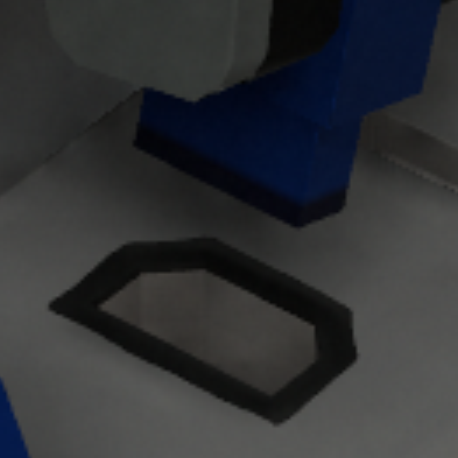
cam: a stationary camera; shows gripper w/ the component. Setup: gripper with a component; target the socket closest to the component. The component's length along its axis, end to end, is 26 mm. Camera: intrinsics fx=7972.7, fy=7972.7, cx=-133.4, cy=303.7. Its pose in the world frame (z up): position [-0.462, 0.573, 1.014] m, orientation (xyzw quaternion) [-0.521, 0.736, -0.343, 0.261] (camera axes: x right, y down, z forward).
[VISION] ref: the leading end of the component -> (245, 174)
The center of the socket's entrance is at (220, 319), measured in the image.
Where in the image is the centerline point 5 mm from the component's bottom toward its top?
(257, 117)
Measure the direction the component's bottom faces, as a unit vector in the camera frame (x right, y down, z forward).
[-0.16, 0.88, 0.45]
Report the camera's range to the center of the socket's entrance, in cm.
63.5 cm
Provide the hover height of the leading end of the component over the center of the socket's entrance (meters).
0.016
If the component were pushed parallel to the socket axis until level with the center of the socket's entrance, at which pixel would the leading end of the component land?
(245, 331)
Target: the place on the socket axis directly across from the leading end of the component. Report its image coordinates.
(221, 163)
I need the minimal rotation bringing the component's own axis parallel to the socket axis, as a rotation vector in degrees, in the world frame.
[-14, -8, 0]
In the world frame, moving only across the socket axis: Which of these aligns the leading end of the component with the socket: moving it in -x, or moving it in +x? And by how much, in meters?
0.002 m +x
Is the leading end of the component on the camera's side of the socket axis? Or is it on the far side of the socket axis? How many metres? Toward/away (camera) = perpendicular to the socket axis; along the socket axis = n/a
0.001 m to the camera's side
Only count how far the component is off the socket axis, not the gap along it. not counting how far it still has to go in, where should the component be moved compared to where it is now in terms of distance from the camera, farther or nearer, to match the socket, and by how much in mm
farther, 1 mm
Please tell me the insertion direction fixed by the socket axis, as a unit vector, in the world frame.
[0.00, 0.00, -1.00]
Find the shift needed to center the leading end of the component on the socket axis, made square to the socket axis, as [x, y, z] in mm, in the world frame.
[2.0, 1.3, 0.0]
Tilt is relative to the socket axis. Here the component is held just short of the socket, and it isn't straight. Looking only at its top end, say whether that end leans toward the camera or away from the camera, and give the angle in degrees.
Away from the camera, 13°
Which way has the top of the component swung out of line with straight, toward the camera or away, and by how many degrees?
Away from the camera, 13°
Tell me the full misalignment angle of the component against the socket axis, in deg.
16
